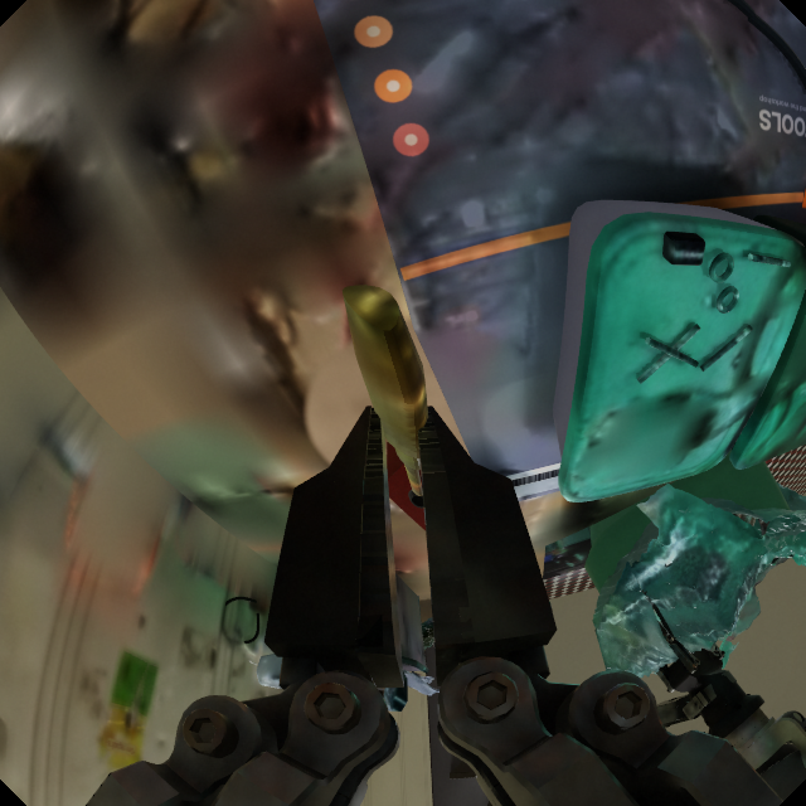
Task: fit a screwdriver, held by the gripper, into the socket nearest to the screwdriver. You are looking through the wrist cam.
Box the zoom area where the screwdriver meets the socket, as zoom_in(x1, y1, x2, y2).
zoom_in(350, 440, 480, 570)
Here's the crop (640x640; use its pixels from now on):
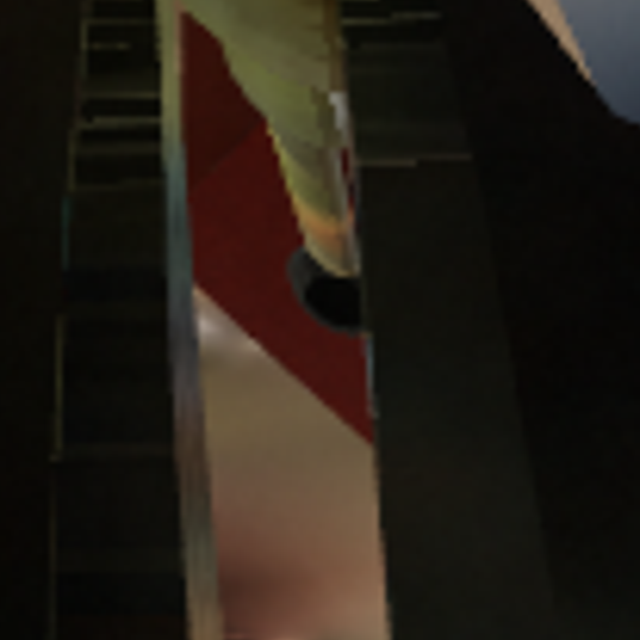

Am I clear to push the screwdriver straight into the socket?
Not yet. Tilt the screwdriver's back end 6° toward the bottom of the picture, pivoting on its leading end. Then push it straight in.

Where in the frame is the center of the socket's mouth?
(335, 287)

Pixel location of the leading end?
(332, 248)

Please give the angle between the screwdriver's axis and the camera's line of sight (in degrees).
12°

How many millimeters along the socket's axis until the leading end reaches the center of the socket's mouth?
Unclear when looking along the axis: roughly 28 to 49 mm. A side view would help.

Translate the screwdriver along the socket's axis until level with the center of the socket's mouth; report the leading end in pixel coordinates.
(338, 283)

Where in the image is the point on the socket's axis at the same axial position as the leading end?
(328, 253)

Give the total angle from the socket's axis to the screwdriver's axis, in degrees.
6°
